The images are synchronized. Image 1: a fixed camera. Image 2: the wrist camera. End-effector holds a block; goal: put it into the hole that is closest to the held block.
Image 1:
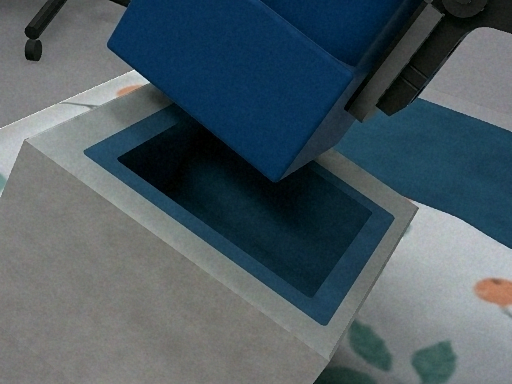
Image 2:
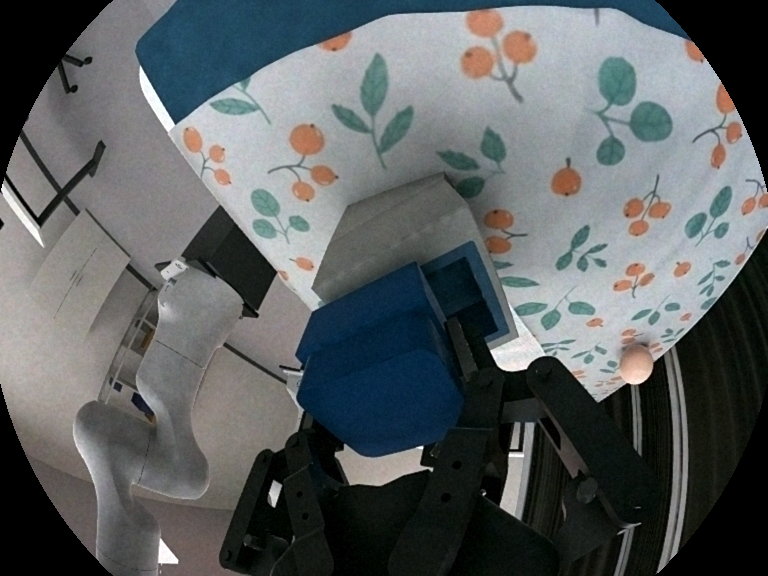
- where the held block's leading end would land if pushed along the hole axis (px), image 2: (388, 318)
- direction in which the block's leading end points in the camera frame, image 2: [0.00, -0.46, 0.89]
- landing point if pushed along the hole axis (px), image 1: (215, 127)
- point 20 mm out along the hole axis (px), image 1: (288, 135)
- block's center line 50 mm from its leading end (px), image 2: (390, 400)
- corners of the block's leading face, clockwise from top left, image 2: (311, 310), (415, 259), (459, 346), (369, 382)
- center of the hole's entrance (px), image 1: (256, 188)
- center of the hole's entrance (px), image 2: (436, 320)

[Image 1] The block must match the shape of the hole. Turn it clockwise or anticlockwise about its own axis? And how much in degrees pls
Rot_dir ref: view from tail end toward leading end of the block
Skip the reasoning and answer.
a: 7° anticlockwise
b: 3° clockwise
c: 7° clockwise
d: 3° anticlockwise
d

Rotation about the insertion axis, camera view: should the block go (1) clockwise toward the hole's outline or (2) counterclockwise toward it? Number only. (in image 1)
2
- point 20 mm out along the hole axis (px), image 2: (442, 344)
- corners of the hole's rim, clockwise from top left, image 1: (115, 158), (214, 102), (373, 212), (311, 299)

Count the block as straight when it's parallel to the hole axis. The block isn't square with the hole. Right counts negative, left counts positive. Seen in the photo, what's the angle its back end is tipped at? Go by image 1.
-4°

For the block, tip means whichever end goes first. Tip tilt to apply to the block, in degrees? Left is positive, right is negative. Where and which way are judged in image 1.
-4°

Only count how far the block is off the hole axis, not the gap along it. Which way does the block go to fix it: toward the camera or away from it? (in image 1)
Toward the camera, 21 mm.
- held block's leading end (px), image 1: (230, 100)
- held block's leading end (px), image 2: (389, 330)
